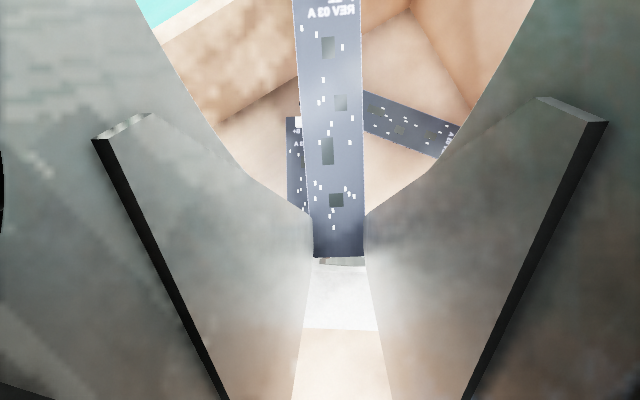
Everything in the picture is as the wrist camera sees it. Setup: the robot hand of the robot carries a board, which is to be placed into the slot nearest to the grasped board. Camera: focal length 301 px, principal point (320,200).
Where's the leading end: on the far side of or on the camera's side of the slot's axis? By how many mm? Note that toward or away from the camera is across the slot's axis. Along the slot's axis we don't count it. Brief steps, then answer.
Leading end at (339,256), slot at (357,261)
Gap along the axis ≈ 2.7 mm
Pushed straight in, it lands at (338,262)
Its miss has a component of 2.8 px towards the camera
Scale that way ≈ 1.39 px/mm
Offset = 2.8 / 1.39 = 2.0 mm
Final answer: Camera's side, 2.0 mm

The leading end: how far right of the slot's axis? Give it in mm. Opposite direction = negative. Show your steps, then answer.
Leading end at (339,256), slot at (357,261)
Gap along the axis ≈ 2.7 mm
Pushed straight in, it lands at (338,262)
Its miss has a component of 18.9 px left
Scale that way ≈ 2.68 px/mm
Offset = 18.9 / 2.68 = 7.1 mm
Final answer: -7.1

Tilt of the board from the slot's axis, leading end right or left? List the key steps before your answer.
Leading end at (339,256)
50 mm back along its center line: (332,116)
If it were straight, that would be at (343,116)
The difference has a component of 11.2 px left
At about 3.14 px/mm, that's 11.2 / 3.14 = 3.6 mm
Its rear end leans asin(3.6 / 50) = 4° that way, so its leading end points right
Final answer: Right

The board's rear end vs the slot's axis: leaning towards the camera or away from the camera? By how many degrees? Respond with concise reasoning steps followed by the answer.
If it were straight, the board would be seen about 60° from end-on
It's seen about 63° from end-on
Its rear end leans 63 - 60 = 3° away from the camera, so its leading end points towards the camera
Final answer: Away, 3°
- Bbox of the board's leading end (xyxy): [312, 255, 366, 258]
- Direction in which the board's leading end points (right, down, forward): [0.06, 0.96, 0.29]
